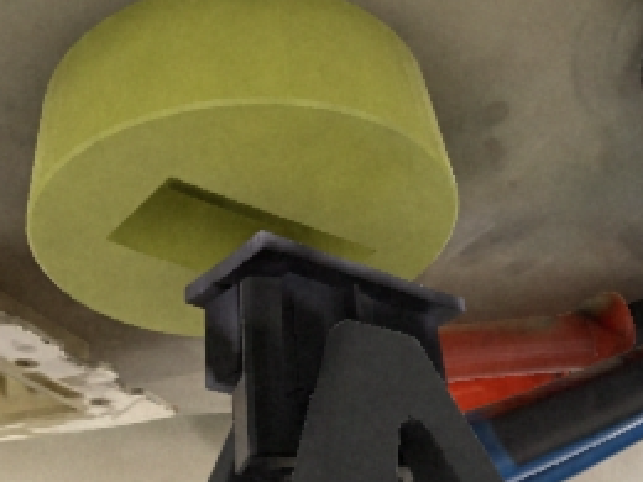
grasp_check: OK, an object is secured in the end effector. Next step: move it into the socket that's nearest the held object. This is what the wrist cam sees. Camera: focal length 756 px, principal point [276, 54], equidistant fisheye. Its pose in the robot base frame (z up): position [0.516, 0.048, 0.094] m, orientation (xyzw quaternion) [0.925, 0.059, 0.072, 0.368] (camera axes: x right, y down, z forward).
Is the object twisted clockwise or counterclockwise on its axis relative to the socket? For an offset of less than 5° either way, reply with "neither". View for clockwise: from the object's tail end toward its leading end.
neither

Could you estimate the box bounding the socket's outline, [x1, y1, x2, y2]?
[103, 175, 378, 301]

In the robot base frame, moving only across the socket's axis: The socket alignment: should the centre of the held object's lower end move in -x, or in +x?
-x

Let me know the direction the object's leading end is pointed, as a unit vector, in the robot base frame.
[0.01, 0.00, -1.00]

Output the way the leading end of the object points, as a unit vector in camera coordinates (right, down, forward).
[-0.08, -0.68, 0.72]

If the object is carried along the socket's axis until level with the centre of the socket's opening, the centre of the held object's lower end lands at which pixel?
[317, 206]

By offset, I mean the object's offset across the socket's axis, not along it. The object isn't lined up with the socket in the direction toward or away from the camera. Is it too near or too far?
Too near

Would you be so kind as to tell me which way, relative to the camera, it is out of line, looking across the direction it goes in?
Toward the camera

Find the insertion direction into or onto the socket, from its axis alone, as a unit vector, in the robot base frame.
[0.00, 0.00, -1.00]

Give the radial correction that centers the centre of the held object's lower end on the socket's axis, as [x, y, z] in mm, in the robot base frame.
[-10.1, -12.6, 0.0]

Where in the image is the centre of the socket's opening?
[244, 247]

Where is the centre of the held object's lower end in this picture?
[331, 295]

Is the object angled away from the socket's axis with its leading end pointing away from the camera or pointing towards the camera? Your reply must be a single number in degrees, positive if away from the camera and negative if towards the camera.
0

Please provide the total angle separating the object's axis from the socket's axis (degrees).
1°
